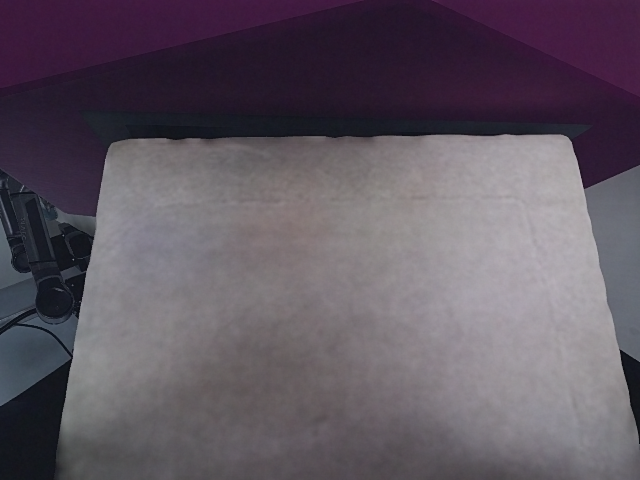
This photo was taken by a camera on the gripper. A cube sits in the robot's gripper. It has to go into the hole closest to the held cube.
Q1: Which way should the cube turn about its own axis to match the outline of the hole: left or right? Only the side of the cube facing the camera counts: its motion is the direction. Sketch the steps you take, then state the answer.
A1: Across its leading end, its midline runs from (163, 236) to (507, 231)
Matched to the hole, that would run from (159, 227) to (500, 240)
So it's rolled about 7° left
Answer: Right
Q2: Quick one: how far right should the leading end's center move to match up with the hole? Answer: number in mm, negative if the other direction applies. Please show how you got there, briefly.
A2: Leading end at (335, 233), hole at (319, 183)
Gap along the axis ≈ 15.2 mm
Pushed straight in, it lands at (334, 170)
Its miss has a component of 15.3 px right
Scale that way ≈ 4.05 px/mm
Offset = 15.3 / 4.05 = 3.8 mm
Answer: -3.8
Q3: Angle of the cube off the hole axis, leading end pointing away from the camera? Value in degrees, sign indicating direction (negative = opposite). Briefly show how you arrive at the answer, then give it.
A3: If it were straight, the cube would be seen about 80° from end-on
It's seen about 65° from end-on
Its back end leans 80 - 65 = 15° closer to the camera, so its leading end points farther from the camera
Answer: 15
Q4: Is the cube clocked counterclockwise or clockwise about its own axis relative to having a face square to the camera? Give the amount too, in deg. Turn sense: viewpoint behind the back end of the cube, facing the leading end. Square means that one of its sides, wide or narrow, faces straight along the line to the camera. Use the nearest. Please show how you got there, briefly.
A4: Across its leading end, its midline runs from (163, 236) to (507, 231)
Square to the camera, that would run from (164, 238) to (508, 228)
So it's rolled about 2° clockwise
Answer: Clockwise, 2 deg
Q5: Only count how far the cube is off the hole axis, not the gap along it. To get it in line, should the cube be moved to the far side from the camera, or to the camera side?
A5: To the far side from the camera, 11.8 mm.
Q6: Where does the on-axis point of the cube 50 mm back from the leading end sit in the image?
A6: (341, 462)
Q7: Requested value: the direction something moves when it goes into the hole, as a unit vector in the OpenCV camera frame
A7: [-0.02, -0.99, 0.16]
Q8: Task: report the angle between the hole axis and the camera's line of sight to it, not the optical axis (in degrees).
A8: 76 deg
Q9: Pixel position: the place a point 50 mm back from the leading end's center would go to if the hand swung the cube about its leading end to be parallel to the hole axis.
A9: (339, 458)
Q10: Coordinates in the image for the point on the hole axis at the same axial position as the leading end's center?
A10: (320, 242)
